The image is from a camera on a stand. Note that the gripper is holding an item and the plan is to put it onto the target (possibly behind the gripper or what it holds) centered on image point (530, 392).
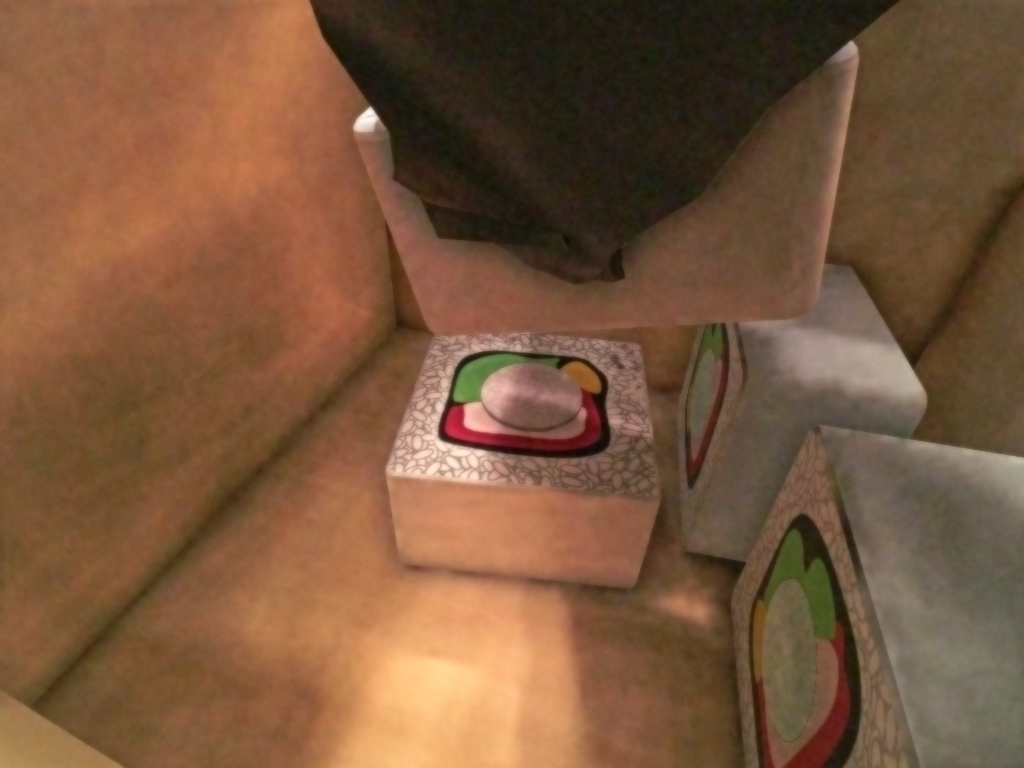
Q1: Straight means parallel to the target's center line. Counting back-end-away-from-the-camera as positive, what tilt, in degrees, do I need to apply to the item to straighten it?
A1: 4.9 degrees
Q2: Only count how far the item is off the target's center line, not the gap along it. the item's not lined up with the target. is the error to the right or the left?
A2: to the right
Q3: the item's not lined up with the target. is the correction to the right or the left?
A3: to the left
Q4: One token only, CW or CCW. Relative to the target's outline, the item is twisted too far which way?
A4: CW
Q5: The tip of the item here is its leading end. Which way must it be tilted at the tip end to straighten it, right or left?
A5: left
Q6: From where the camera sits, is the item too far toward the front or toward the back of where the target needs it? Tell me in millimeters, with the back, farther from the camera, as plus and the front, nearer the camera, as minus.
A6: -3 mm
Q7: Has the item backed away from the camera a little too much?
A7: No
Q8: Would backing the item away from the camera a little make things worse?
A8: No
